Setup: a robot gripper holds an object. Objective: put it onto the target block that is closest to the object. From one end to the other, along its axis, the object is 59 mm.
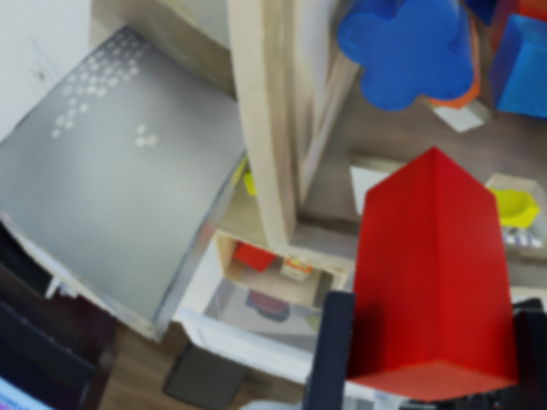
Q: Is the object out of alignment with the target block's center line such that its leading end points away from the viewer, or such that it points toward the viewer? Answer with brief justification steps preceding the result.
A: Leading end at (430, 193)
50 mm back along its center line: (428, 349)
If it were straight, that would be at (413, 352)
The difference has a component of 3.5 px toward the viewer
At about 1.01 px/mm, that's 3.5 / 1.01 = 3.5 mm
Its rear end leans asin(3.5 / 50) = 4° that way, so its leading end points away from the viewer
So: away

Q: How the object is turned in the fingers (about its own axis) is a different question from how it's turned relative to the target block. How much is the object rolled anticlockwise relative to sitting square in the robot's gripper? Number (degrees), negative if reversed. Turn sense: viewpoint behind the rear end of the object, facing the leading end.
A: -36

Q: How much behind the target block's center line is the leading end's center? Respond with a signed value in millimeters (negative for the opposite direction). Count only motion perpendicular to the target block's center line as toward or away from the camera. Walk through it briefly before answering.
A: Leading end at (430, 193), target block at (450, 87)
Gap along the axis ≈ 67.3 mm
Pushed straight on, it lands at (443, 72)
Its miss has a component of 14.9 px toward the viewer
Scale that way ≈ 1.84 px/mm
Offset = 14.9 / 1.84 = 8.1 mm
So: -8.1

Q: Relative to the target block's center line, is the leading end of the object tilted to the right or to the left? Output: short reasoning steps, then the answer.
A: Leading end at (430, 193)
50 mm back along its center line: (428, 349)
If it were straight, that would be at (413, 352)
The difference has a component of 15.0 px to the right
At about 4.3 px/mm, that's 15.0 / 4.3 = 3.5 mm
Its rear end leans asin(3.5 / 50) = 4° that way, so its leading end points to the left
So: left

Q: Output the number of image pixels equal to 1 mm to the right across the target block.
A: 2.2

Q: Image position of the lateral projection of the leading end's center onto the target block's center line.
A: (441, 209)

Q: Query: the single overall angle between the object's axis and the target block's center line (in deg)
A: 6
